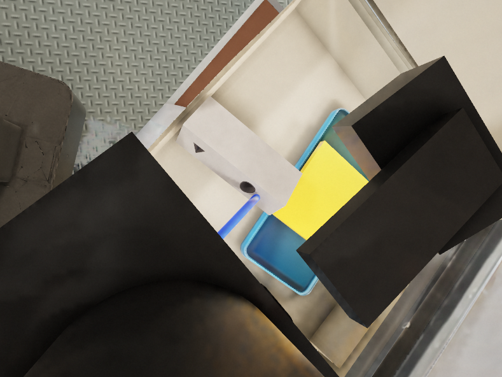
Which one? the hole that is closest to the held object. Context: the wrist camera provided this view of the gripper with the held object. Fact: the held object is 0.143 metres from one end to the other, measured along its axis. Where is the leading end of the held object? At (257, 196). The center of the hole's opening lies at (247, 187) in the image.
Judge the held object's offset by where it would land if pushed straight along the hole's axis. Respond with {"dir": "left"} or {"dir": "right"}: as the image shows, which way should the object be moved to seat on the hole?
{"dir": "left"}
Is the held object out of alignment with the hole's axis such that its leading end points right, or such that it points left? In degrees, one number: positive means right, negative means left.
9
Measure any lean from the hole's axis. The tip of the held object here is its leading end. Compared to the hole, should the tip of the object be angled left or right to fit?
Left.
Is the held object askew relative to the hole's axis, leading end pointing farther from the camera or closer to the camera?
farther
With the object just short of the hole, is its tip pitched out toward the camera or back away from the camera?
Back away from the camera
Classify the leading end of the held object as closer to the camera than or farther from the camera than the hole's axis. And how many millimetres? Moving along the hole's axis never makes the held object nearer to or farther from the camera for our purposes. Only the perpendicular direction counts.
1.3 mm farther
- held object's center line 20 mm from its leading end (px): (242, 211)
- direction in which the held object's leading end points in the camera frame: [0.54, -0.58, 0.61]
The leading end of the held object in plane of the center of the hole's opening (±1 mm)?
yes
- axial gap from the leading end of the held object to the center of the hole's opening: 0.5 mm
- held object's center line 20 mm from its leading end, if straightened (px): (245, 216)
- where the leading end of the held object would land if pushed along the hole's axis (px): (257, 195)
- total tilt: 12°
